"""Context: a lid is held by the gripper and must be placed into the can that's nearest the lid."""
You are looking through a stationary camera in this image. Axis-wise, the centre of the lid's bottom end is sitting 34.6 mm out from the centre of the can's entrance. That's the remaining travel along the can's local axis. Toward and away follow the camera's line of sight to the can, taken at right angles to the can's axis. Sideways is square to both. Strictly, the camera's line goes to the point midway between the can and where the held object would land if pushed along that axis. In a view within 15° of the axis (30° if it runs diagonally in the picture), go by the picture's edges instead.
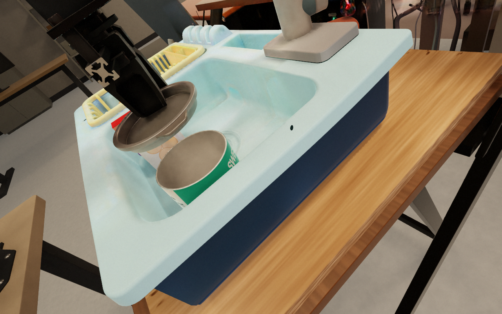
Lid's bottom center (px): [162, 121]
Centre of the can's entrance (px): [190, 156]
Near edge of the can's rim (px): [205, 175]
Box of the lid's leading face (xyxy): [127, 94, 197, 153]
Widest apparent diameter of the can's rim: 79 px
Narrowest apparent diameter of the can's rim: 42 px
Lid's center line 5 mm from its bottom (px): [157, 115]
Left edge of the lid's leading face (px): [128, 148]
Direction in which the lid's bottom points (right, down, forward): [0.42, 0.63, 0.65]
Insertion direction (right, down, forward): [0.37, 0.67, 0.64]
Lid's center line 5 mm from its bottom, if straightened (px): [157, 115]
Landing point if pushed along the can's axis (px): [190, 156]

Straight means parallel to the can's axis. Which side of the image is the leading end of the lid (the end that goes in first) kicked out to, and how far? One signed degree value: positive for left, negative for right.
-3°

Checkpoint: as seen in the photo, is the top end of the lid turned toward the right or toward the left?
left
